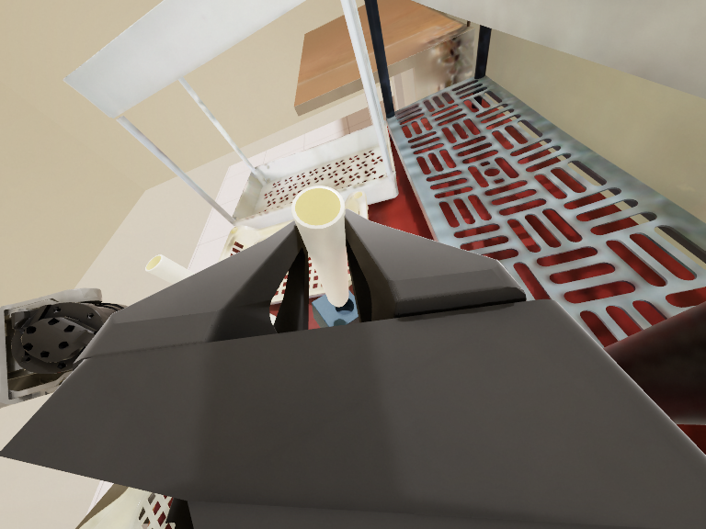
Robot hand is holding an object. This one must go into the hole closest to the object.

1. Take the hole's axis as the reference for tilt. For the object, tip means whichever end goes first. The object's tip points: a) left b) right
b
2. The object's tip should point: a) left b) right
a
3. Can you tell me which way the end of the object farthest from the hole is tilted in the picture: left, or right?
Left
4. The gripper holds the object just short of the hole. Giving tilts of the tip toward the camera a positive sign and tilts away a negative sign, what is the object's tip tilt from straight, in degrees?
-15°
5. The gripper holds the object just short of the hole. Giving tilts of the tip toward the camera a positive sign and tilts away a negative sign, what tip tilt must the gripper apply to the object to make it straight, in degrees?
+15°
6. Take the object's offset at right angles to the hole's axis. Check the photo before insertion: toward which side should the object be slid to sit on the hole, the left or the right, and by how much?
The right, 6.0 mm
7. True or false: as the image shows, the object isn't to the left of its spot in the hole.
False
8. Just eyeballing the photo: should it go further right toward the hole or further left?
It should go further right.
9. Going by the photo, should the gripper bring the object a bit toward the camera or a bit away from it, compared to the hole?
A bit away from the camera, 7.8 mm.
